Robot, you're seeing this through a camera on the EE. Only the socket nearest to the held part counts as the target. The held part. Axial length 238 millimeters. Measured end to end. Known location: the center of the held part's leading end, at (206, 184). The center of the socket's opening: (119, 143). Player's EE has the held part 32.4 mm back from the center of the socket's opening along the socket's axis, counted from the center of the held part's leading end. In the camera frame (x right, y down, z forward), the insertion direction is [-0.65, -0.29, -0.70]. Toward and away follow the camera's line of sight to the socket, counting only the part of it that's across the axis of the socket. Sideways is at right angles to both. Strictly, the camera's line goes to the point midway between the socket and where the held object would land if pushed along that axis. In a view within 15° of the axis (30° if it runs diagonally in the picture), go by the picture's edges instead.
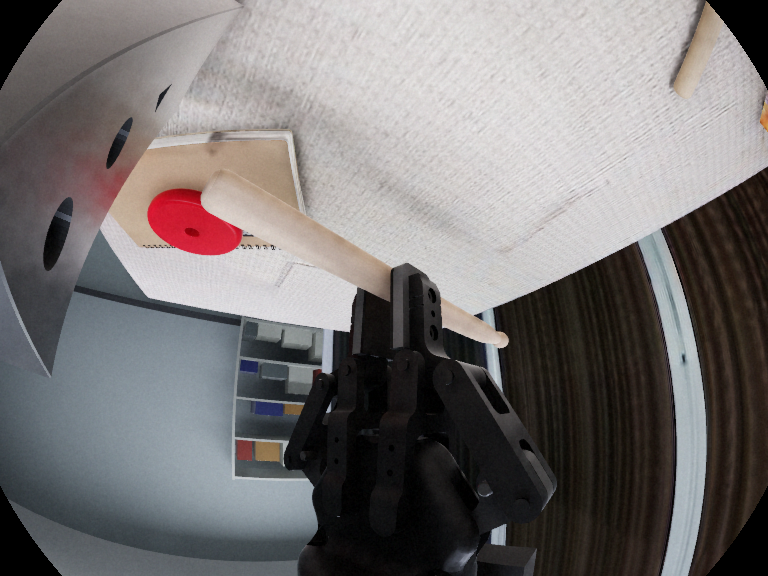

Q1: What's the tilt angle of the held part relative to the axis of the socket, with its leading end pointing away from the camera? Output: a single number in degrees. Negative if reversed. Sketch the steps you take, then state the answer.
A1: If it were straight, the held part would be seen about 95° from end-on
It's seen about 93° from end-on
Its tail end leans 95 - 93 = 2° towards the camera, so its leading end points away from the camera
Final answer: 2
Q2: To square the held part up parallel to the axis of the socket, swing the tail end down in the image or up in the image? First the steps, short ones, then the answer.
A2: Leading end at (206, 184)
50 mm back along its center line: (325, 246)
If it were straight, that would be at (325, 241)
The difference has a component of 4.9 px down in the image
At about 2.61 px/mm, that's 4.9 / 2.61 = 1.9 mm
Its tail end leans asin(1.9 / 50) = 2° that way, so its leading end points up in the image
Final answer: Up
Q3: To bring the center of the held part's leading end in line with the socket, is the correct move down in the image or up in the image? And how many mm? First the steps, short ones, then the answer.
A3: Leading end at (206, 184), socket at (119, 143)
Gap along the axis ≈ 32.4 mm
Pushed straight in, it lands at (120, 144)
Its miss has a component of 0.8 px down in the image
Scale that way ≈ 3.49 px/mm
Offset = 0.8 / 3.49 = 0.2 mm
Final answer: Up, 0.2 mm
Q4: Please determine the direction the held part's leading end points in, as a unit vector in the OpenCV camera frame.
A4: [-0.66, -0.33, -0.68]
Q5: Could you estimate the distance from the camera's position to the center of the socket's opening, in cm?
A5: 10.1 cm
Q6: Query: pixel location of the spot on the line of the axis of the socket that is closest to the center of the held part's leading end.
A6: (207, 183)
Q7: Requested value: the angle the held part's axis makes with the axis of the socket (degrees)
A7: 3°
